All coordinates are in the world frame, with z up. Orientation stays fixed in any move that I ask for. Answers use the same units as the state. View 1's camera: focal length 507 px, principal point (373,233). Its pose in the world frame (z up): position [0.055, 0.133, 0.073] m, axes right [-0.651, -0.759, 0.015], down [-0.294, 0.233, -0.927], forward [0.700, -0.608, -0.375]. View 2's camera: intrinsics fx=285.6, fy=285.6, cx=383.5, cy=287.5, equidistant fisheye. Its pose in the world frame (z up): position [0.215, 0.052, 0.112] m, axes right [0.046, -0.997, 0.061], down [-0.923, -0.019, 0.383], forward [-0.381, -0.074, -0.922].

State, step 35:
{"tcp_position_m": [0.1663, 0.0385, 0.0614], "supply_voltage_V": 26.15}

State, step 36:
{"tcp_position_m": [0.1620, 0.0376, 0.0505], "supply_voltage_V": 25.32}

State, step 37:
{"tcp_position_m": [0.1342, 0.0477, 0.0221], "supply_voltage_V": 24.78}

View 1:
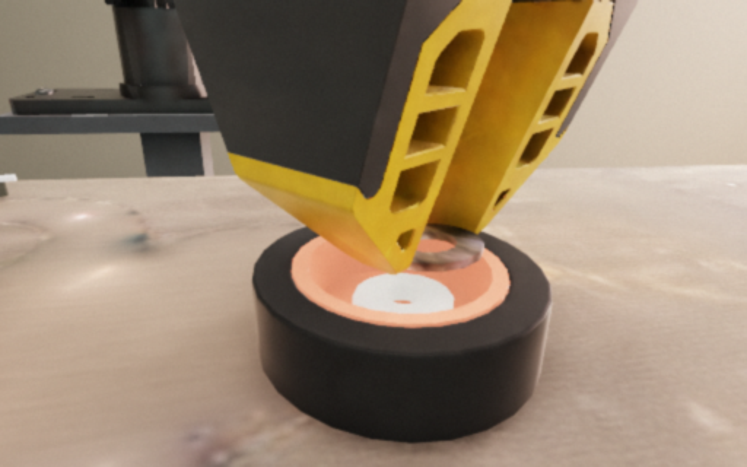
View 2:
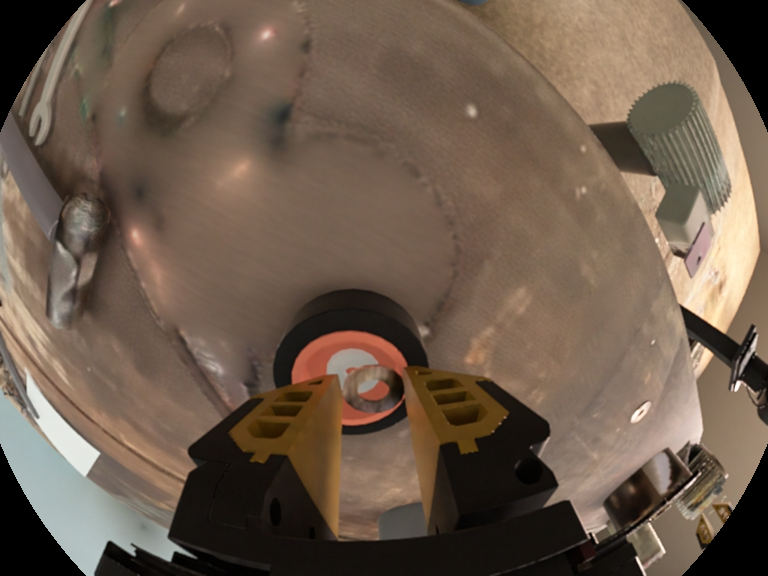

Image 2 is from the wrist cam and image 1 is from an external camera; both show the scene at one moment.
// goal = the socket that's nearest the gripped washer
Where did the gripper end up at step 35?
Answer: [0.1663, 0.0385, 0.0614]
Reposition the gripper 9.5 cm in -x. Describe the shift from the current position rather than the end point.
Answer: [-0.0950, 0.0000, 0.0000]
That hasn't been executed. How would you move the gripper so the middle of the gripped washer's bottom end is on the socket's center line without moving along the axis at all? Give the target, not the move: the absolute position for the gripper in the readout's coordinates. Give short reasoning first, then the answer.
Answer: Now at [0.1342, 0.0477, 0.0221]
Move by [0.0007, 0.0096, 0.0000]
x: 0.1342 + 0.0007 = 0.1349
y: 0.0477 + 0.0096 = 0.0573
z: 0.0221 + 0.0000 = 0.0221
Answer: [0.1349, 0.0573, 0.0221]
